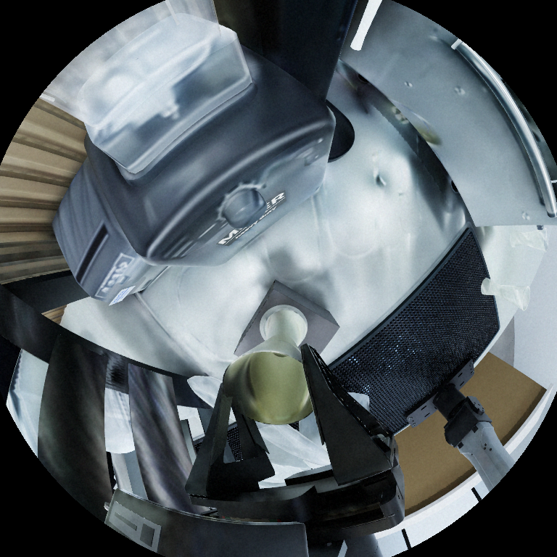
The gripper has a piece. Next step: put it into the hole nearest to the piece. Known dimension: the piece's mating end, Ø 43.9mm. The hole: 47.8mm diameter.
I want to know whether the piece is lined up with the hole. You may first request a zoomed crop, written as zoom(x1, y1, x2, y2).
zoom(200, 260, 380, 440)
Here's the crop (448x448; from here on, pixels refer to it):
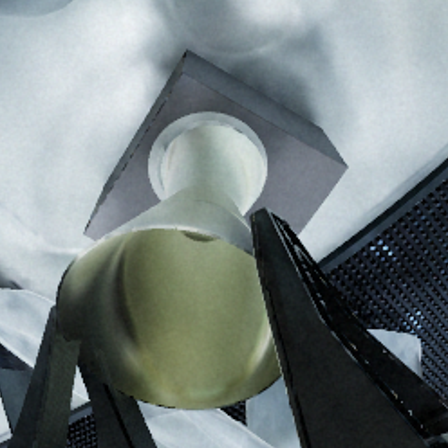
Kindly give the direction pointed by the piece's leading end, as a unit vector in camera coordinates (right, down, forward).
[0.13, -0.17, 0.98]
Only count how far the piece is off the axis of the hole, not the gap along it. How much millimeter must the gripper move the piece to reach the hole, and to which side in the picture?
2.0 mm to the left
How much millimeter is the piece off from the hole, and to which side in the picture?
2.0 mm to the right
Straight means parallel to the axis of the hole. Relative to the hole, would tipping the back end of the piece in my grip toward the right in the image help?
Yes
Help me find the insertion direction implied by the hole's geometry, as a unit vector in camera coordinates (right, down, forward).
[0.02, -0.16, 0.99]
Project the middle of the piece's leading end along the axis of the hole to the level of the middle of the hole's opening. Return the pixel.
[211, 154]
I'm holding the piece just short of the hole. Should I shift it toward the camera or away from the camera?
I should shift it away from the camera.
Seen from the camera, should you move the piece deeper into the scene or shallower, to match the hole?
Deeper
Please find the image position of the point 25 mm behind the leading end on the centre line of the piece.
[206, 200]
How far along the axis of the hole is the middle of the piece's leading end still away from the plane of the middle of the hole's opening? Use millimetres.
23.2 mm
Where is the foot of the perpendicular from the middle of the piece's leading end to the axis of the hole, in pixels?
[208, 189]
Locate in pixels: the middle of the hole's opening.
[207, 168]
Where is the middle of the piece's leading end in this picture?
[212, 174]
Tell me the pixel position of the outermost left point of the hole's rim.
[156, 169]
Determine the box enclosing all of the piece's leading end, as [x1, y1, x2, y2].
[161, 125, 264, 219]
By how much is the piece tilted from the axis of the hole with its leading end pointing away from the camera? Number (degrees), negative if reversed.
-0.5
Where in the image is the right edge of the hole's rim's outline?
[259, 166]
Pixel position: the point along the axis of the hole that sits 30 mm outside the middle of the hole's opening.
[208, 196]
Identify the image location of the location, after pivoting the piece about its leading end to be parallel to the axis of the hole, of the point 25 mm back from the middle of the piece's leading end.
[213, 200]
